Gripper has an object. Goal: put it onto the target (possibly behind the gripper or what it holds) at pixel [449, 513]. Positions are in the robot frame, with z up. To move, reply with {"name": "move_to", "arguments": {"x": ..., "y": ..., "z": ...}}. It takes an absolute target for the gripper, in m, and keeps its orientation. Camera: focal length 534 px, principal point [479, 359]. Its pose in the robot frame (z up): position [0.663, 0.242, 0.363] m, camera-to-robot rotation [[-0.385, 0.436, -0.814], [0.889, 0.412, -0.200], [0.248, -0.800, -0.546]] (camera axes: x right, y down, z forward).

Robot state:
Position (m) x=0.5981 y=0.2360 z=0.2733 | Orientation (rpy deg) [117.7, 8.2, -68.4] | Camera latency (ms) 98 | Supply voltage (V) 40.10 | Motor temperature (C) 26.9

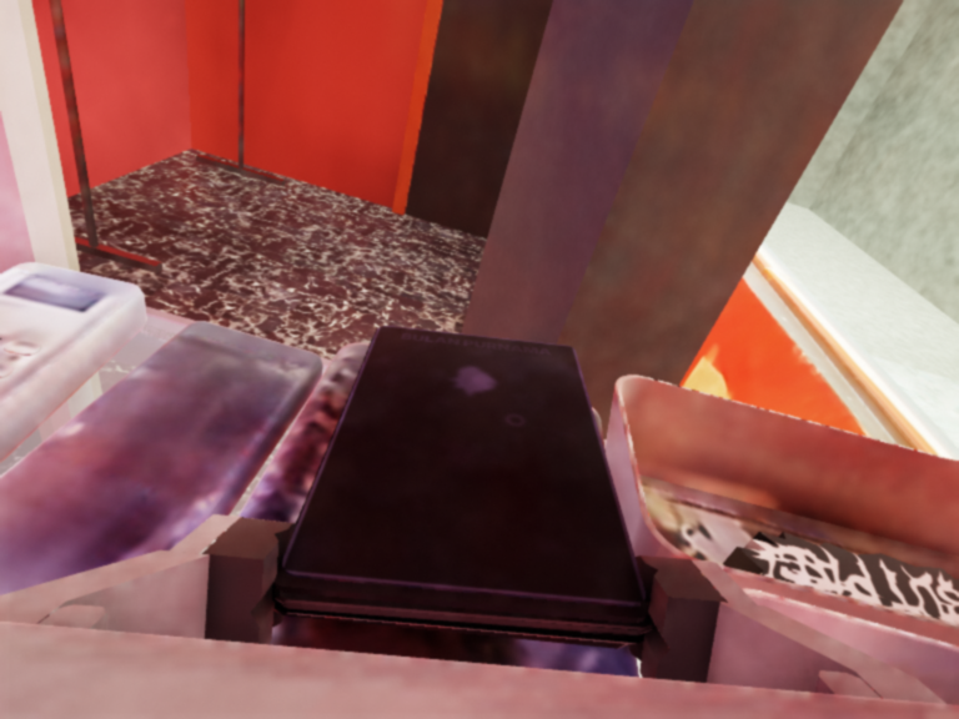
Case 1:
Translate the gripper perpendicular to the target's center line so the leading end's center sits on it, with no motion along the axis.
{"name": "move_to", "arguments": {"x": 0.5975, "y": 0.2362, "z": 0.2733}}
